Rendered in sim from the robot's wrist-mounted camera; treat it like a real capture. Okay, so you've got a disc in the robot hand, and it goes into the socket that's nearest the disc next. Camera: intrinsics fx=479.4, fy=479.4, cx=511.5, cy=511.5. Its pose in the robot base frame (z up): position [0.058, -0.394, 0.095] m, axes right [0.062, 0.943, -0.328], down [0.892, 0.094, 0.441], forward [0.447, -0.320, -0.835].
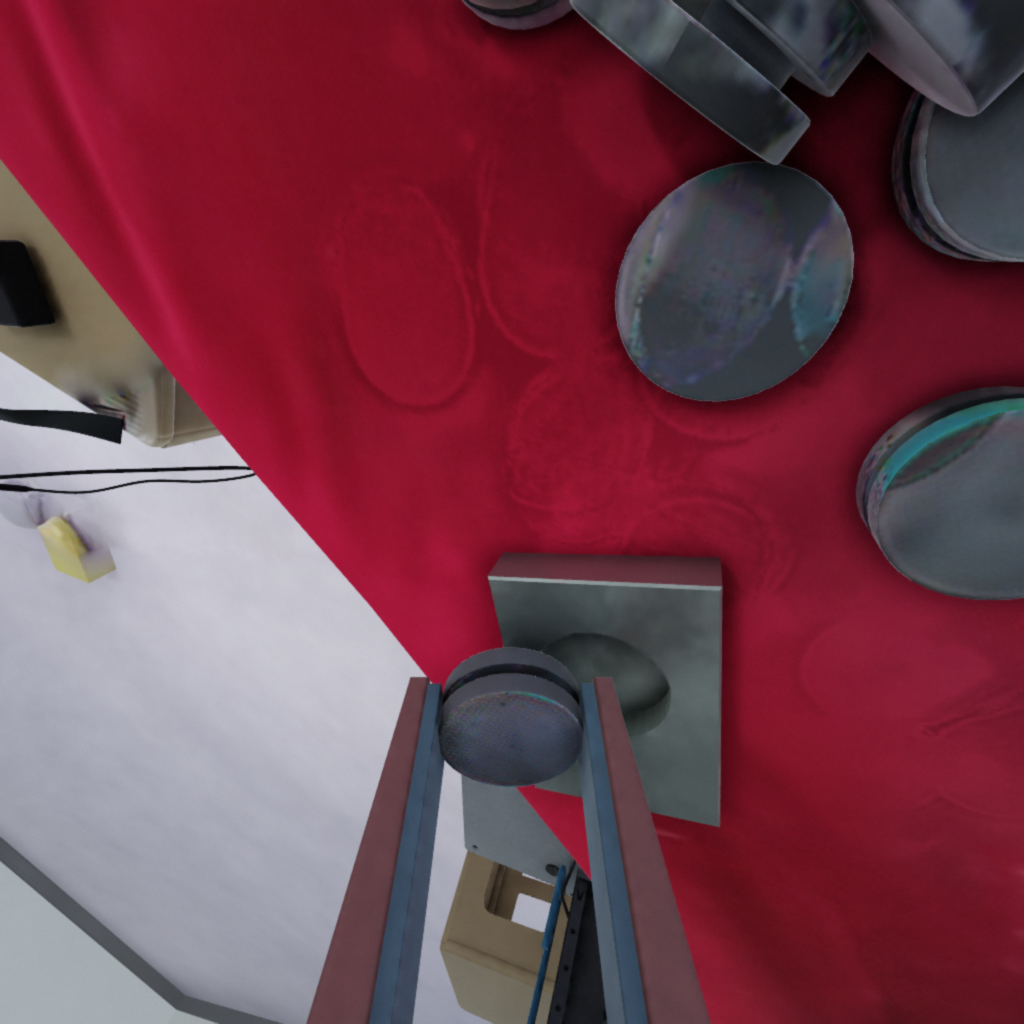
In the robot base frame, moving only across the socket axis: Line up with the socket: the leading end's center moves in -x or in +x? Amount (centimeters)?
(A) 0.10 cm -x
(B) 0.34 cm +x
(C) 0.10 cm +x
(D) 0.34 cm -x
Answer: C
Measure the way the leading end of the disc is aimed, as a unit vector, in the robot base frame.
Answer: [-0.04, -0.32, -0.95]
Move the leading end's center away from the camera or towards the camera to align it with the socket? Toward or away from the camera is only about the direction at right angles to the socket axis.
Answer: Towards
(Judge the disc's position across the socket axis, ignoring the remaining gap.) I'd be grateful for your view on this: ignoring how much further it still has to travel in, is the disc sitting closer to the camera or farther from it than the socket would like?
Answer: farther
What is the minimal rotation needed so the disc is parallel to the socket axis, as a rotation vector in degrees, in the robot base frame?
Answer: [19, -2, 0]
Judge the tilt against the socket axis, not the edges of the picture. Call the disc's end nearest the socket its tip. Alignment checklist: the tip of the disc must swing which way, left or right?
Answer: right
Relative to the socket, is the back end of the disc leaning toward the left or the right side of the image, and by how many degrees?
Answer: Toward the right side, 19 degrees
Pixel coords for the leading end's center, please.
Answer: (511, 696)
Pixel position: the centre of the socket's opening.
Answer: (599, 687)
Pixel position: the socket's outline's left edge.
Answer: (534, 661)
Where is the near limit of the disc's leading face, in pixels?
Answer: (523, 646)
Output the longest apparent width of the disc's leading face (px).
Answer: 135 px
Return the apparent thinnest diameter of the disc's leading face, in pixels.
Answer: 93 px
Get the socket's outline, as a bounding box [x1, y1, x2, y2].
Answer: [533, 632, 670, 736]
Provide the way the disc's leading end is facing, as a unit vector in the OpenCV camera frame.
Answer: [0.01, -0.48, 0.88]
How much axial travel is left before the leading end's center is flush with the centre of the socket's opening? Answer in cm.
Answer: 0.95 cm
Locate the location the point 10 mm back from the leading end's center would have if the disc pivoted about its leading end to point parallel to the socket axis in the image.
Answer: (496, 729)
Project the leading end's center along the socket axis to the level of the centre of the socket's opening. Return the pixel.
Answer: (523, 668)
